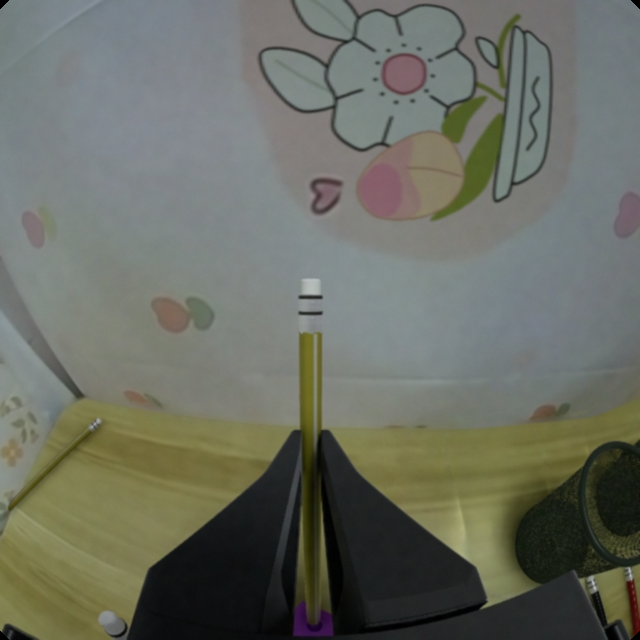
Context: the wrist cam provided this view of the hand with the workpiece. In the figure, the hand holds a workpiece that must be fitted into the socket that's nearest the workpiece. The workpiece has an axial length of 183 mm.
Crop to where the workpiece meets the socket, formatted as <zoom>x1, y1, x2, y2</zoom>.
<zoom>260, 540, 360, 640</zoom>
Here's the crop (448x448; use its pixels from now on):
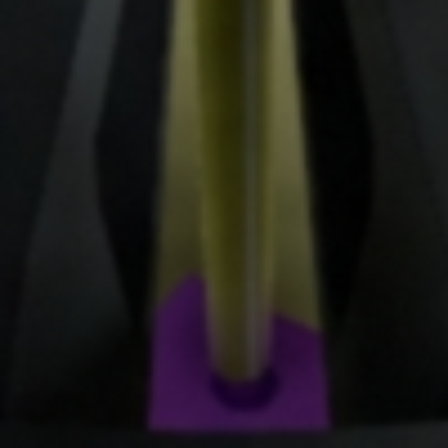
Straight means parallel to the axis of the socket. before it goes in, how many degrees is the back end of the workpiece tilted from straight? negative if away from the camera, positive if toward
-5°
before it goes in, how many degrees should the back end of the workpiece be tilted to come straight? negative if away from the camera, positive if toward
+5°
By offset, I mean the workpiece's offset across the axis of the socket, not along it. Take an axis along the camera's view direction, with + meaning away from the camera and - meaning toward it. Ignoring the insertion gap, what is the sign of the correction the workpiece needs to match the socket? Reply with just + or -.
-
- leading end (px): [240, 360]
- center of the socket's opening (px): [244, 384]
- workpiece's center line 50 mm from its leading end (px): [236, 152]
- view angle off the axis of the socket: 23 degrees
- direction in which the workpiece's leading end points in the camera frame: [0.00, 1.00, 0.08]
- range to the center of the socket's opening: 20.3 cm
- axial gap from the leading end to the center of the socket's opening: 0.3 mm
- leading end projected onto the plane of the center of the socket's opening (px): [240, 361]
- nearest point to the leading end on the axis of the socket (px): [244, 383]
